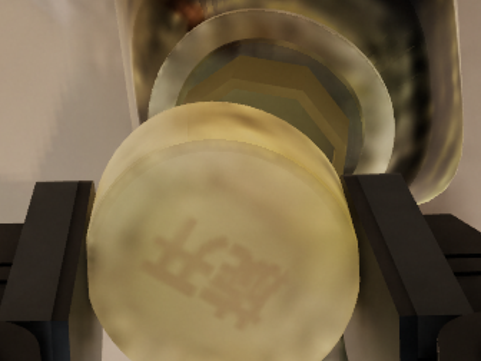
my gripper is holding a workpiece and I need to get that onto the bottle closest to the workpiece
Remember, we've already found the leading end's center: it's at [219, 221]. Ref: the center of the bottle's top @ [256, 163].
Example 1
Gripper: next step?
Tilt the workpiece's tail end 9 degrees to the left and 8 degrees further from the camera, pivoting on its leading end. Shift the workpiece 3 mm to the right and 2 mm further from the camera. Then push it straight on.
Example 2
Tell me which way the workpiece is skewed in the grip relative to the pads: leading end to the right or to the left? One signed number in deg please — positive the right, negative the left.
-1
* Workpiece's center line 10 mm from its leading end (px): [224, 252]
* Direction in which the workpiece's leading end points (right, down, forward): [0.06, -0.07, 1.00]
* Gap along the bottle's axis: 25 mm
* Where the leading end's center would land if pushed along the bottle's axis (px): [241, 143]
